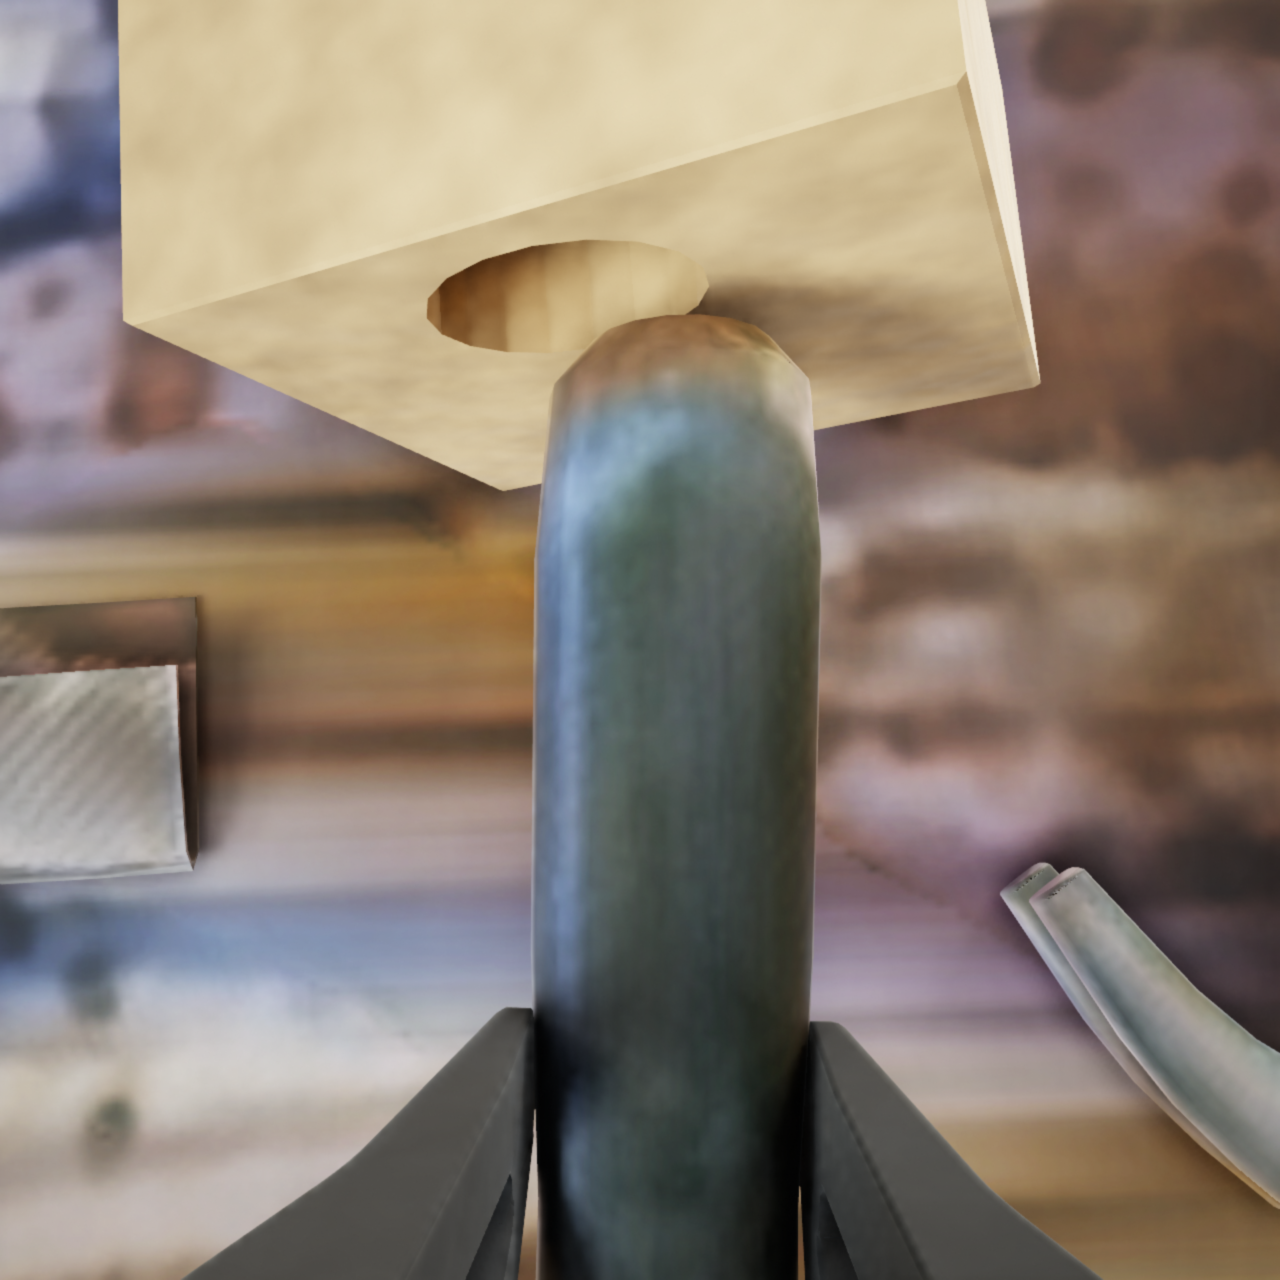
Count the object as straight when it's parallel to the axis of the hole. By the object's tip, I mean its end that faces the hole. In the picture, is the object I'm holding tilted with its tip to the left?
No
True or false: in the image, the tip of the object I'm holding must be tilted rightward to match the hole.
False
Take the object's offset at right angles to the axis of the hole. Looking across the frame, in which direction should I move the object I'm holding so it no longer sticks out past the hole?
To the left.
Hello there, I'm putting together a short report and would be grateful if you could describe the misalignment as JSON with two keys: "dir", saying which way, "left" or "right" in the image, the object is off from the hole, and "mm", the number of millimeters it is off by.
{"dir": "right", "mm": 11.2}
